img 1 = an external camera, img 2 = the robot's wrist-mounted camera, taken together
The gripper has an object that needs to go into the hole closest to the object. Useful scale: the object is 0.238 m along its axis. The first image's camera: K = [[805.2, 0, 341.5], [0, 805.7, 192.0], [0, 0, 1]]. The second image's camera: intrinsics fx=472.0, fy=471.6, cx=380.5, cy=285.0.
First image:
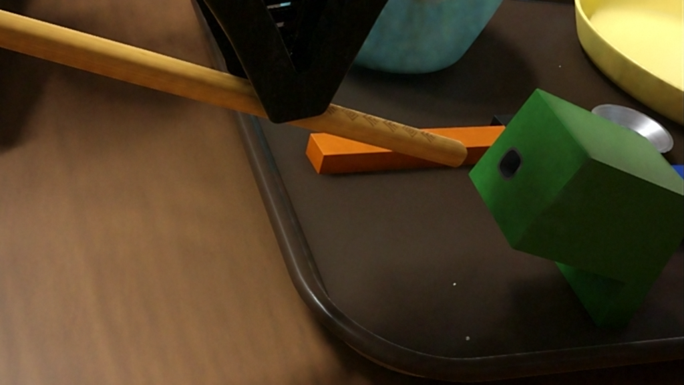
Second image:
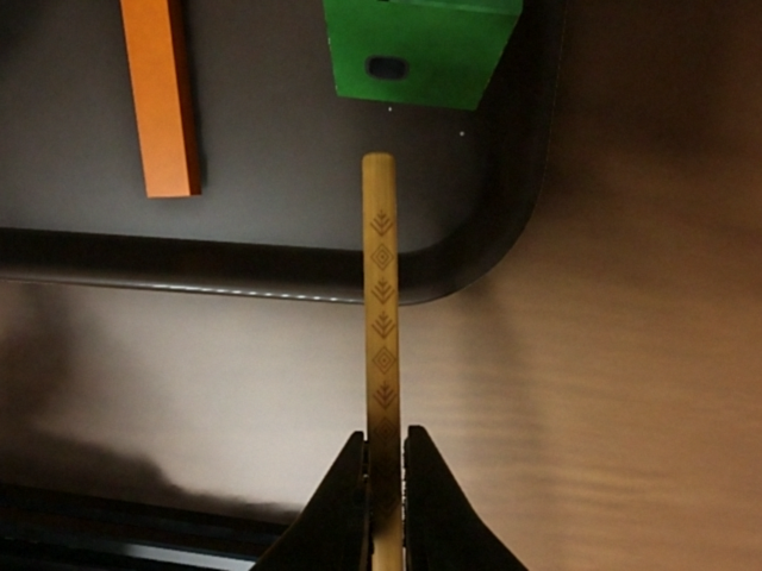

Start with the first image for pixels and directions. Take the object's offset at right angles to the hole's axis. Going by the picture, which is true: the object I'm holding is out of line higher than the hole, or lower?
lower

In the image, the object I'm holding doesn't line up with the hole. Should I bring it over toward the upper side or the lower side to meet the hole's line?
upper

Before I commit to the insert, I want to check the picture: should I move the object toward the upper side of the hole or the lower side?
Move it toward the upper side in the picture.

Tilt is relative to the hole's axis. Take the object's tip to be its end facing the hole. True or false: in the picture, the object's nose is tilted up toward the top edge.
True

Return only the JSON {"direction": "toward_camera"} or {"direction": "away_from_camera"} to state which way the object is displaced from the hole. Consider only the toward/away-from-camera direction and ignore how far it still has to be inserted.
{"direction": "away_from_camera"}

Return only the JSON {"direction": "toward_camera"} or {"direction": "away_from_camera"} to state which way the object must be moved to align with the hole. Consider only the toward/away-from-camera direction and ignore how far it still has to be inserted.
{"direction": "toward_camera"}

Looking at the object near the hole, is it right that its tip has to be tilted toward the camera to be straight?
Yes

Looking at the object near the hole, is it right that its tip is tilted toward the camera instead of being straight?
No
